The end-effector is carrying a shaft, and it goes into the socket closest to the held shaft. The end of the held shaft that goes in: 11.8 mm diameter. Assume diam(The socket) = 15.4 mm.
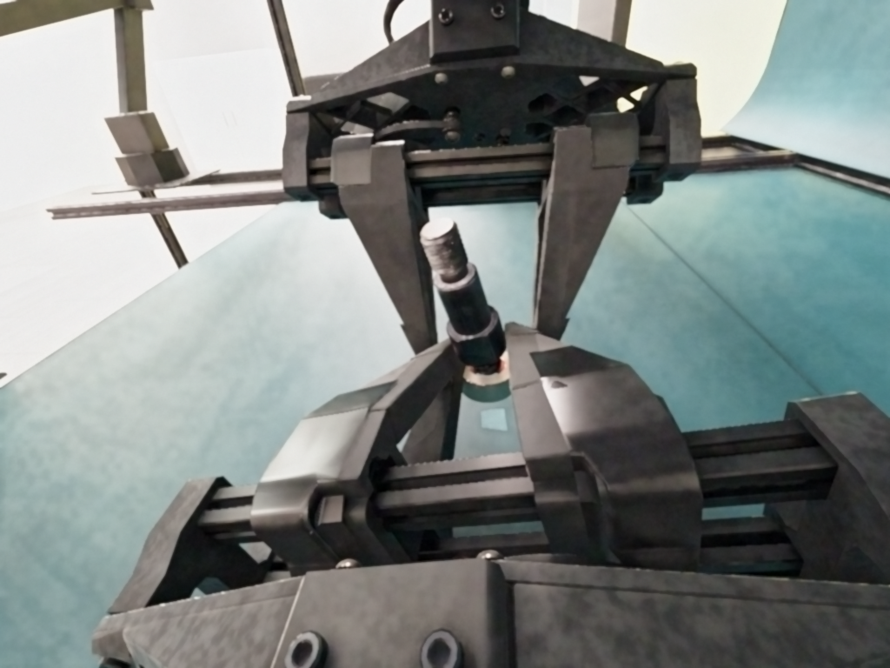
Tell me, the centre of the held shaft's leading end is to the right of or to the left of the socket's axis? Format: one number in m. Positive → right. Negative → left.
0.0006

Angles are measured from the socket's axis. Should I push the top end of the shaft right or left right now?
Right

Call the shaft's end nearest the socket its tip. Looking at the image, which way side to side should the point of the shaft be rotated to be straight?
Left

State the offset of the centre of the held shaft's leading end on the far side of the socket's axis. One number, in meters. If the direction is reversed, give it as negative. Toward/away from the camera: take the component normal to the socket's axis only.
-0.0036

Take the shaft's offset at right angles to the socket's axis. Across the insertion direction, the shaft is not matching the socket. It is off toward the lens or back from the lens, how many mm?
Toward the lens, 3.6 mm.

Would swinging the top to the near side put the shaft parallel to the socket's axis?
No
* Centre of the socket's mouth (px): (486, 364)
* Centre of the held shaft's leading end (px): (488, 366)
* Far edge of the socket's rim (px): (486, 353)
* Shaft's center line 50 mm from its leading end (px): (452, 271)
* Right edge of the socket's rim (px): (505, 364)
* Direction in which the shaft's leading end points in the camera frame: [0.30, 0.67, 0.68]
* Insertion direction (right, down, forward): [0.09, 0.82, 0.56]
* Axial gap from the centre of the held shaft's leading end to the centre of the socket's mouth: 0.0023 m
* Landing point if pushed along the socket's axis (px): (488, 370)
